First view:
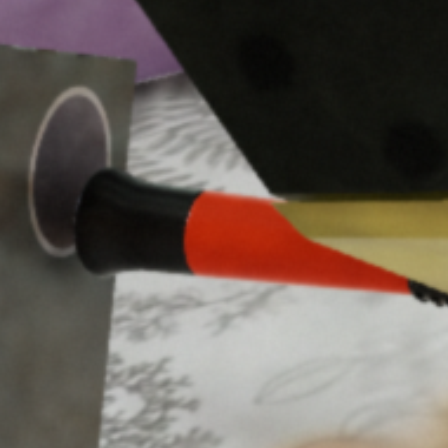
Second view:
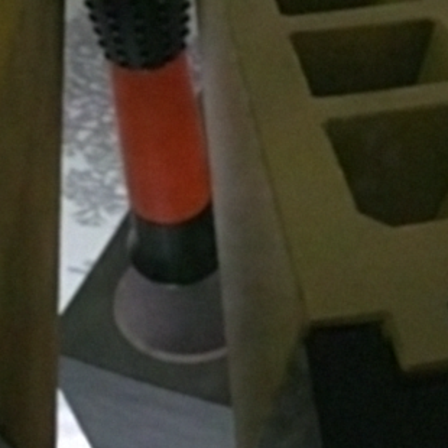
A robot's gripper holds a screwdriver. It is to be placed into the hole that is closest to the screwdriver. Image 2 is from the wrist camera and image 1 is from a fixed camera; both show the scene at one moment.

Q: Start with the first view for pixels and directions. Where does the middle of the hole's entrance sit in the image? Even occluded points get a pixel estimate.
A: (72,172)

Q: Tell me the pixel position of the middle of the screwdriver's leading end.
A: (96,220)

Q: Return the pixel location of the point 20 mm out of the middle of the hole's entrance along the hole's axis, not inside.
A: (204,191)

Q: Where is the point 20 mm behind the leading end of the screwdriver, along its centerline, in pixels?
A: (223,235)

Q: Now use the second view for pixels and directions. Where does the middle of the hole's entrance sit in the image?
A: (192,297)

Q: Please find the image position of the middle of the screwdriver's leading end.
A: (179,250)

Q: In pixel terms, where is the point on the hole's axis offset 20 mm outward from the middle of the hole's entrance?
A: (176,224)

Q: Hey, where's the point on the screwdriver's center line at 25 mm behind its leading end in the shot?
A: (163,158)

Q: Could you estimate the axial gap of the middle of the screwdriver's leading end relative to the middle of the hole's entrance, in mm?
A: 2.1 mm

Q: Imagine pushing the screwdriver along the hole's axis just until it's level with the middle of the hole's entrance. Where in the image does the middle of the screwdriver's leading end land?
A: (181,257)

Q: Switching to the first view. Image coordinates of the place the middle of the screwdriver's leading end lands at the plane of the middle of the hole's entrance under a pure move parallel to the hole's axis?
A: (83,218)

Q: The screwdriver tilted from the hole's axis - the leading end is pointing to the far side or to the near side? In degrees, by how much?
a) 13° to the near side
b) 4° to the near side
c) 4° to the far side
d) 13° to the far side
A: c

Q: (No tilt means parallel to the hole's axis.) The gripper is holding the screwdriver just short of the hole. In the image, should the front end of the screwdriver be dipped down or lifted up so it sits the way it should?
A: up

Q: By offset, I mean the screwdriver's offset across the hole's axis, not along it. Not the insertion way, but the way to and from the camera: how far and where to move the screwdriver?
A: 5.7 mm closer to the camera

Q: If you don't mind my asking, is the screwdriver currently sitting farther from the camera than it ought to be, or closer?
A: farther

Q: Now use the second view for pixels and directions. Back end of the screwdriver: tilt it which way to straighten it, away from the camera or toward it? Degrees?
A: Away from the camera, 4°

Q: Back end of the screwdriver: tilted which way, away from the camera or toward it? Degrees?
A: Toward the camera, 4°
